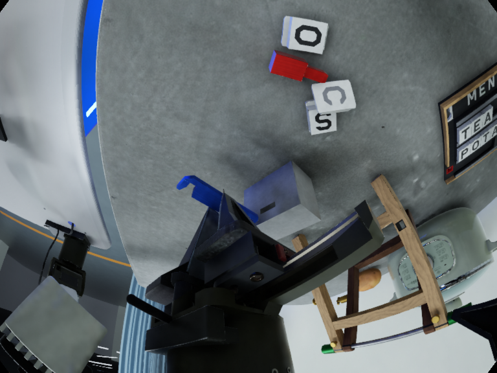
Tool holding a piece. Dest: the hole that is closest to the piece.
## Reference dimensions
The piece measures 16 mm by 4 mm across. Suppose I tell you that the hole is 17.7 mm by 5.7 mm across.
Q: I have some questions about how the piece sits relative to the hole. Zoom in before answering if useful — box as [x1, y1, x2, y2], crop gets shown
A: [200, 170, 310, 280]
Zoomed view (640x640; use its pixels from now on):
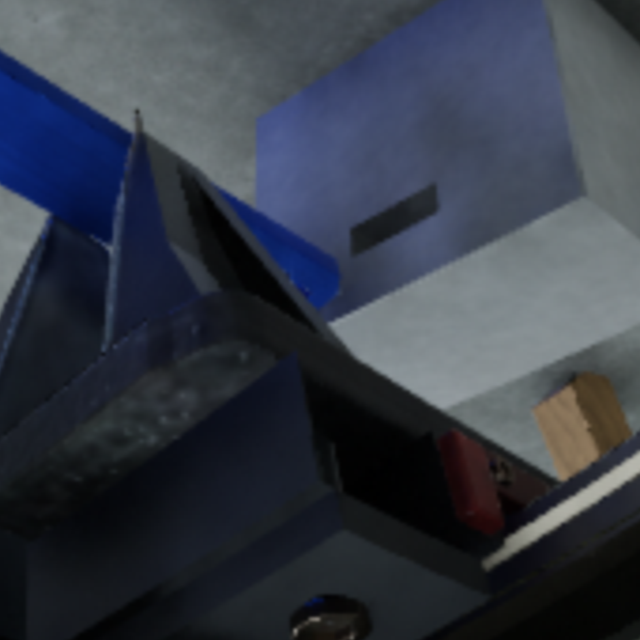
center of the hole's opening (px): (393, 220)
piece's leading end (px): (313, 302)
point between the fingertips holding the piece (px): (127, 198)
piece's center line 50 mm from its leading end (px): (62, 157)
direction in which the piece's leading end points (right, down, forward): [0.69, 0.48, 0.54]
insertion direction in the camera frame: [0.70, 0.48, 0.54]
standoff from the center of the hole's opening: 2.6 mm
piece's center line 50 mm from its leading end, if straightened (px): (60, 159)
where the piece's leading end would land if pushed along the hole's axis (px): (325, 309)
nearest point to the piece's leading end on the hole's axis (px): (382, 213)
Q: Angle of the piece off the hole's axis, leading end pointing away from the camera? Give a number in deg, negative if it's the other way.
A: 0
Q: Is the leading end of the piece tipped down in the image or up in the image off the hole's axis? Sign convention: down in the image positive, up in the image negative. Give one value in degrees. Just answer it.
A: 0
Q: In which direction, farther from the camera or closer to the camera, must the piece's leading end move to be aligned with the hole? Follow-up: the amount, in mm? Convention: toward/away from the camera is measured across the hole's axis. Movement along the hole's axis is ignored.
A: closer, 3.3 mm
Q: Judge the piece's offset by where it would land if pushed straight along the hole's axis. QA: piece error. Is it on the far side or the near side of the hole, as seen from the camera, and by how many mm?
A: Far side, 3.3 mm
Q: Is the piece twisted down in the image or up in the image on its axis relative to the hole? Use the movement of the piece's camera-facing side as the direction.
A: up
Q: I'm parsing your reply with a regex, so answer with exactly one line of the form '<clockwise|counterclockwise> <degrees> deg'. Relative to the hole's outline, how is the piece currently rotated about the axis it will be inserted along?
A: counterclockwise 12 deg
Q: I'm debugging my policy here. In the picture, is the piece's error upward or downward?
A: Downward
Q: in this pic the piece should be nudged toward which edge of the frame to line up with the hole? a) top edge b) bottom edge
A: a
